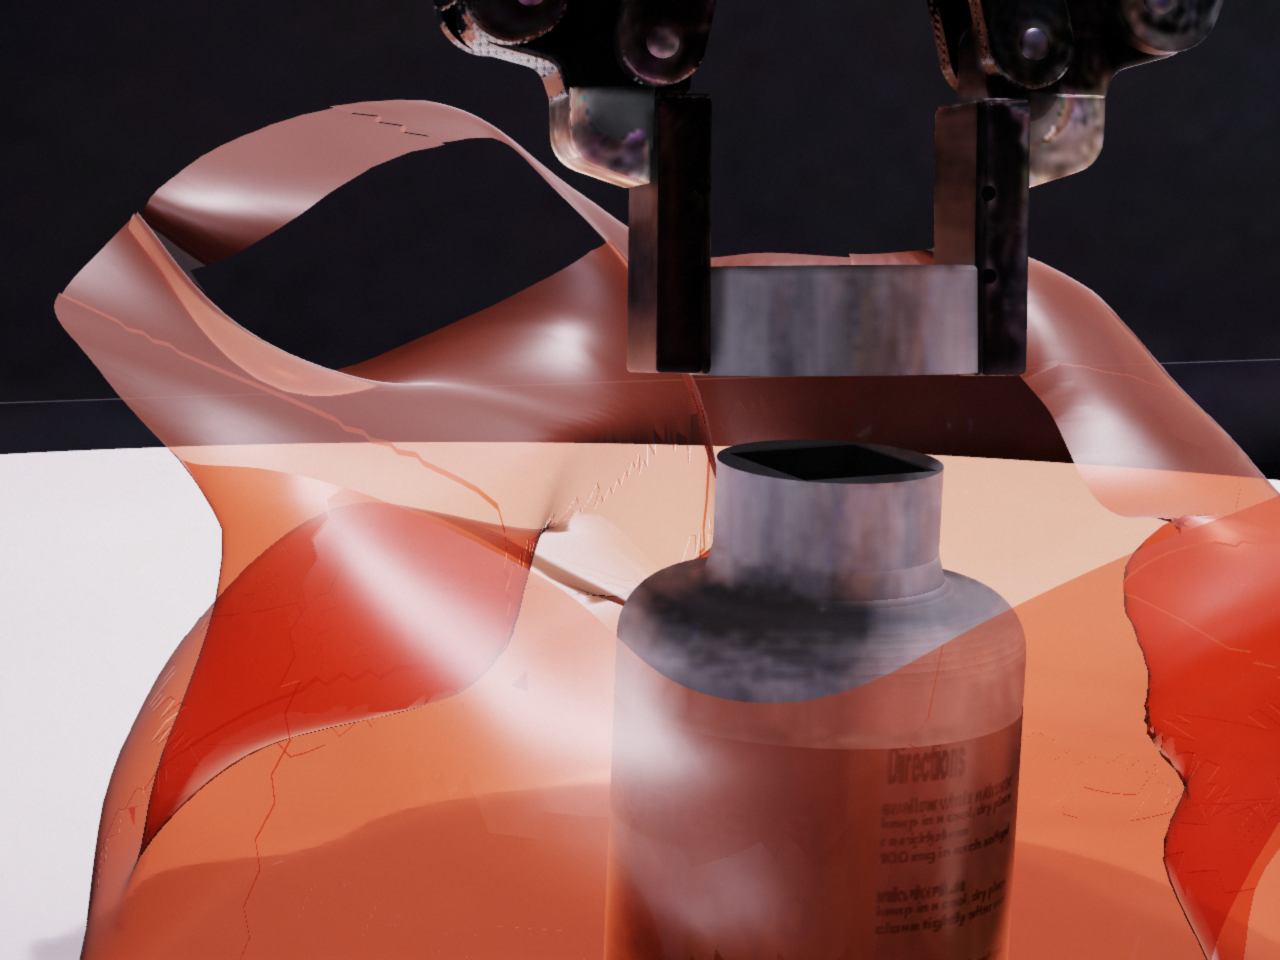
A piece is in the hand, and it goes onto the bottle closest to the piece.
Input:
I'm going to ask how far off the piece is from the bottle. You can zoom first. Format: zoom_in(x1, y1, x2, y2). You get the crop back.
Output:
zoom_in(640, 270, 1040, 670)
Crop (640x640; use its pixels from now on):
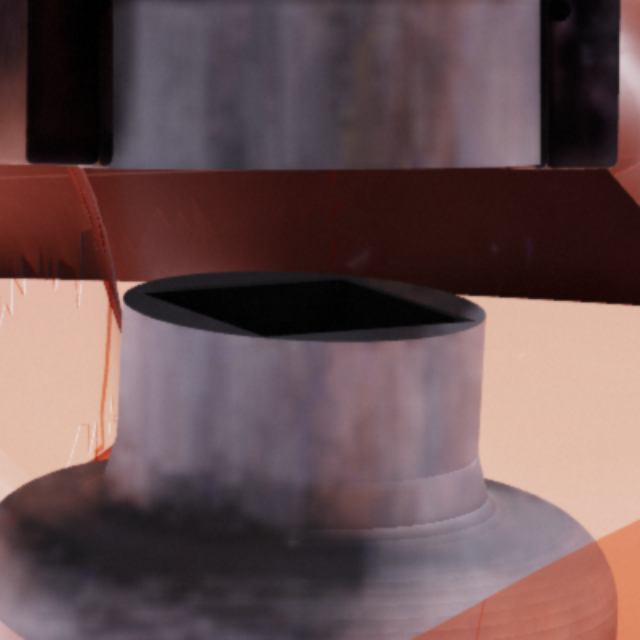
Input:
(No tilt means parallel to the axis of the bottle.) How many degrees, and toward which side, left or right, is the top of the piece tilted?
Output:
3 degrees, left
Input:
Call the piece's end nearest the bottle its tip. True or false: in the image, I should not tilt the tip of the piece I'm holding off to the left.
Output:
False
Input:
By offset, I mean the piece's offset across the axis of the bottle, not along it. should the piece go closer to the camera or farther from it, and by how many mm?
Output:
closer to the camera, 2 mm
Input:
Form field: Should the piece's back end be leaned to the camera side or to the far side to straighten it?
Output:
The back end should be leaned 9° to the camera side.
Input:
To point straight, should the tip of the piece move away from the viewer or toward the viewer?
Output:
away
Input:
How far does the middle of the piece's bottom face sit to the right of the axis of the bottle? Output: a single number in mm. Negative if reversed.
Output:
0
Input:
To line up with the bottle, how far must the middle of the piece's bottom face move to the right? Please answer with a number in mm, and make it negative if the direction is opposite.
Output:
0
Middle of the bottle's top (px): (303, 304)
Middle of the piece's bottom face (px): (309, 165)
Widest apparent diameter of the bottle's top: 362 px
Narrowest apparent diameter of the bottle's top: 69 px
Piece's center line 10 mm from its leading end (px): (308, 46)
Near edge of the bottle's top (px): (302, 341)
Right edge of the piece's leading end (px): (541, 163)
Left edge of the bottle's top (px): (120, 296)
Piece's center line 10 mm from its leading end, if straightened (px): (314, 48)
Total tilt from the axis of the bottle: 9°
